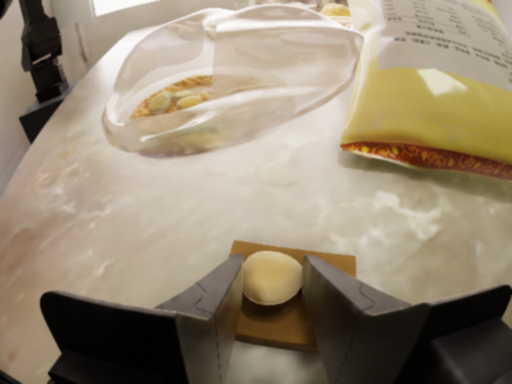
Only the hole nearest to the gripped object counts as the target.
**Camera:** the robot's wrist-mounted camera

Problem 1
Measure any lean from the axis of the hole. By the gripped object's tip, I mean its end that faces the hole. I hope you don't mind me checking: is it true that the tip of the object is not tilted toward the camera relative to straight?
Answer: No

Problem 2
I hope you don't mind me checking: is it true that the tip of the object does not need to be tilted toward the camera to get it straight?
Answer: Yes

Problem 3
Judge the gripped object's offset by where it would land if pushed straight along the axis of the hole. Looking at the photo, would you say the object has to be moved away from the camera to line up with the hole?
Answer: No
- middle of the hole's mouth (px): (269, 290)
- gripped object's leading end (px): (270, 282)
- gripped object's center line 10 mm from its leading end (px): (272, 268)
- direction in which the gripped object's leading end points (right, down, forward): [-0.03, 0.83, 0.56]
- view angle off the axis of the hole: 25°
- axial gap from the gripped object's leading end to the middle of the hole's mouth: 4 mm
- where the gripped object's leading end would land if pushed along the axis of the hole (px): (270, 286)
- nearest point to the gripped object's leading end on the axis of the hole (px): (269, 287)
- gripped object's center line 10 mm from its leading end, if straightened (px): (271, 271)
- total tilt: 10°
